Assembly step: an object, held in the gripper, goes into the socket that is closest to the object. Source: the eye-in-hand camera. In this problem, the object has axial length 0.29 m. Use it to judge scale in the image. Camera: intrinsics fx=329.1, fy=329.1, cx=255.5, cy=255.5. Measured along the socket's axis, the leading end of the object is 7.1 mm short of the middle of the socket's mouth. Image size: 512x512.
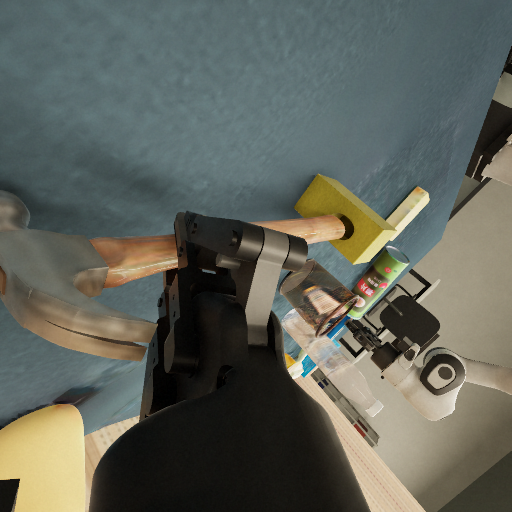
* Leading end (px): (333, 226)
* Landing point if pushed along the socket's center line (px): (336, 226)
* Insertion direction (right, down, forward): [0.60, -0.05, 0.80]

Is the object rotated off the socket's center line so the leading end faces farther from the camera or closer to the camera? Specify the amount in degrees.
Closer, 0.8 degrees
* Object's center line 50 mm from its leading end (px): (310, 230)
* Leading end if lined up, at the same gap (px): (337, 226)
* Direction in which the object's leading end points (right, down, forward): [0.62, -0.14, 0.77]

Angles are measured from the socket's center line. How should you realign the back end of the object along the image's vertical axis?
Tilt it up

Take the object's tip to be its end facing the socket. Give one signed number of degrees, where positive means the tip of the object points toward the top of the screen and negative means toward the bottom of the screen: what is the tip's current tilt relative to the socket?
5.6

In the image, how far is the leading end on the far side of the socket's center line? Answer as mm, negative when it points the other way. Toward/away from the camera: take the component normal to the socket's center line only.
4.2

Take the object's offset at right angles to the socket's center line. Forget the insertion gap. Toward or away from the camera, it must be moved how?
Toward the camera
